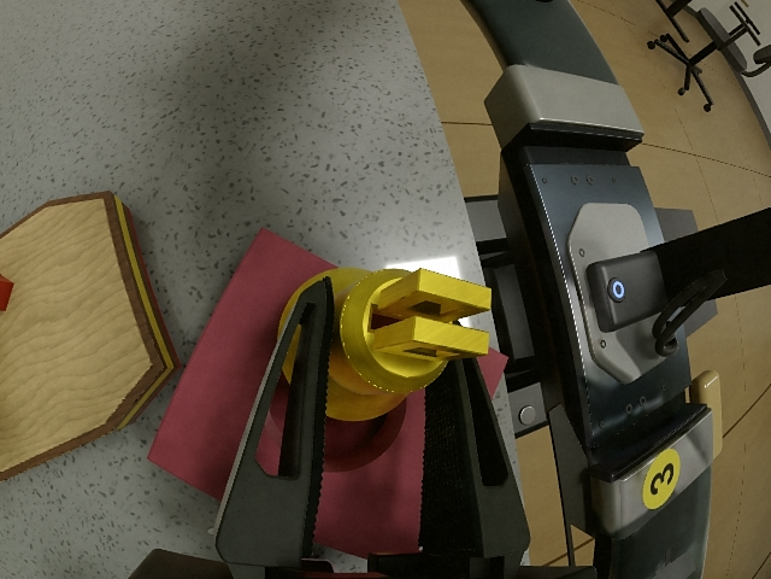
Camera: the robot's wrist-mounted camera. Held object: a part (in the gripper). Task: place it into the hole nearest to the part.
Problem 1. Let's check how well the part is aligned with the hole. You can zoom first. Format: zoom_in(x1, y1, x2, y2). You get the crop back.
zoom_in(140, 150, 530, 540)
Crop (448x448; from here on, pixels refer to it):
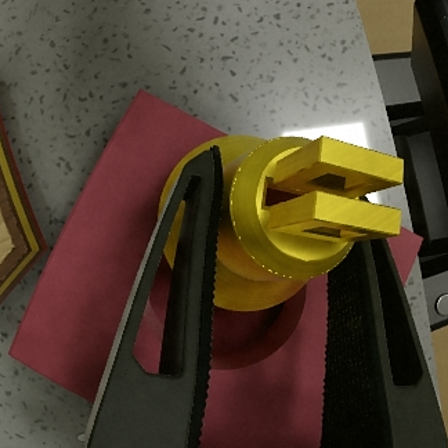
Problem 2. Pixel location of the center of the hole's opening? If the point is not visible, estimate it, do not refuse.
(223, 289)
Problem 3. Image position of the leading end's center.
(247, 221)
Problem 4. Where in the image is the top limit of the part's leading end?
(246, 135)
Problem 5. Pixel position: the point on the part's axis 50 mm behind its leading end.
(332, 196)
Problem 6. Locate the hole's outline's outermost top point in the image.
(224, 204)
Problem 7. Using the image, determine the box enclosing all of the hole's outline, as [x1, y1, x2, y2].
[139, 205, 305, 369]
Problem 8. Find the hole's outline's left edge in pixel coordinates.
(138, 287)
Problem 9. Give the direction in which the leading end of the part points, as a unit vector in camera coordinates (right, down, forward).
[-0.40, 0.23, 0.89]
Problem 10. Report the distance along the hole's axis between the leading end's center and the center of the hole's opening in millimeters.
Hard to tell from nearly end-on: about 0 to 14 mm. A side view would settle it.
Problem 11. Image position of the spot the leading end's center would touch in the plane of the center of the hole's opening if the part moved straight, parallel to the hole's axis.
(243, 222)
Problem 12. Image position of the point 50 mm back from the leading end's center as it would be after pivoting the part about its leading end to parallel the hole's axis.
(285, 213)
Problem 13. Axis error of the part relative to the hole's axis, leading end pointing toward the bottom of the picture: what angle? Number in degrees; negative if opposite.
4
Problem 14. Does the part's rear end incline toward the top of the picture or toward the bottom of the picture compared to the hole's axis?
up
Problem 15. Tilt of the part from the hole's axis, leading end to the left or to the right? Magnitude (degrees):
left, 11°
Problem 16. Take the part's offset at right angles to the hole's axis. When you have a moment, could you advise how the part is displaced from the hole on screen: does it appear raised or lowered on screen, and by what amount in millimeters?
Raised, 21.6 mm
